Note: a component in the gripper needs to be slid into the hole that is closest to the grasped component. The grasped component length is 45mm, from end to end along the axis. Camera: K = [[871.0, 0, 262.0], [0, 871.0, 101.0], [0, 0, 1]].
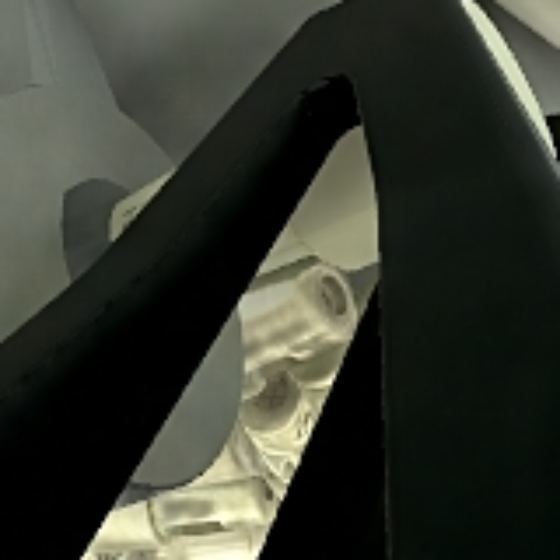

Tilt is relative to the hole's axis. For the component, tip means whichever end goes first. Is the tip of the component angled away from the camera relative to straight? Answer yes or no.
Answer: yes
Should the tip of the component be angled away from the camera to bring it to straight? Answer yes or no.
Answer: no
